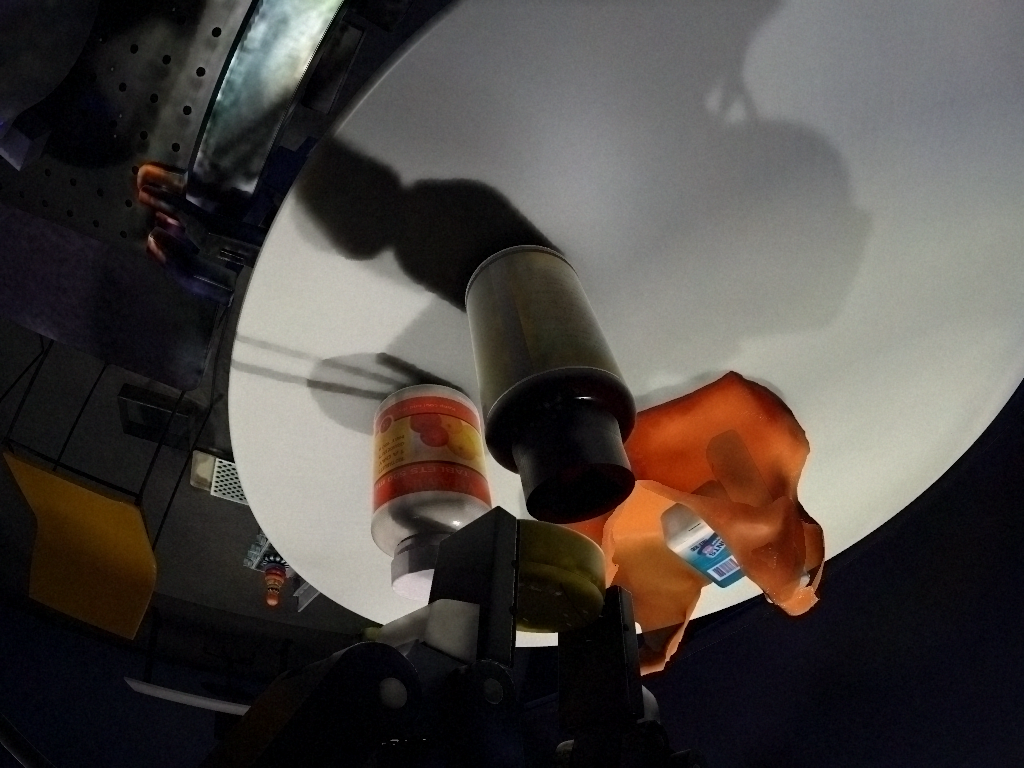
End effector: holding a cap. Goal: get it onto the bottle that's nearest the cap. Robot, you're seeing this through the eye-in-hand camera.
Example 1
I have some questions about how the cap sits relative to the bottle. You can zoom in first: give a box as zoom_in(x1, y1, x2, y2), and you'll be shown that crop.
zoom_in(320, 328, 760, 768)
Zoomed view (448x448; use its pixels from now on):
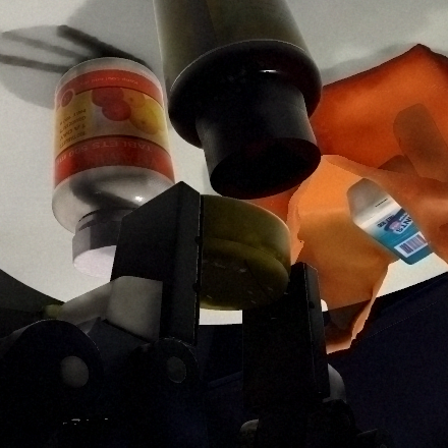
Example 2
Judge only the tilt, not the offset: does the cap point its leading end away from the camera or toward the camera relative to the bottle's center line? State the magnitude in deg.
away, 6.1°
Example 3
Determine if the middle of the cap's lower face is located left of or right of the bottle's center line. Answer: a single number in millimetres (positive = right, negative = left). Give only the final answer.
-17.8
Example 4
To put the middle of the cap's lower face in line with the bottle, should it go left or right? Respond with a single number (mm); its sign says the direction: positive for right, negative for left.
17.8
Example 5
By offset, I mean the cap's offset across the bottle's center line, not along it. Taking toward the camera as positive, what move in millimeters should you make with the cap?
-3.5 mm
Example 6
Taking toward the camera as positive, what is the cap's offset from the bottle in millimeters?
3.5 mm
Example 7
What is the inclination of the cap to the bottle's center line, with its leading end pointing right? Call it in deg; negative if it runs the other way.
16.7
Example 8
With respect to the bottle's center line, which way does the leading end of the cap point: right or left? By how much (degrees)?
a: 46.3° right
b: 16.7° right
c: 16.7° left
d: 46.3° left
b
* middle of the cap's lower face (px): [214, 234]
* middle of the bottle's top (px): [266, 171]
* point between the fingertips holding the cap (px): [226, 243]
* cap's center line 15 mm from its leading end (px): [206, 286]
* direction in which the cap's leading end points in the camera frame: [0.15, -0.67, 0.73]
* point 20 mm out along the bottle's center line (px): [283, 233]
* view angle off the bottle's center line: 61.0°
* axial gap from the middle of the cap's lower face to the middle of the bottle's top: 16.9 mm
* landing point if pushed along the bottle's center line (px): [203, 180]
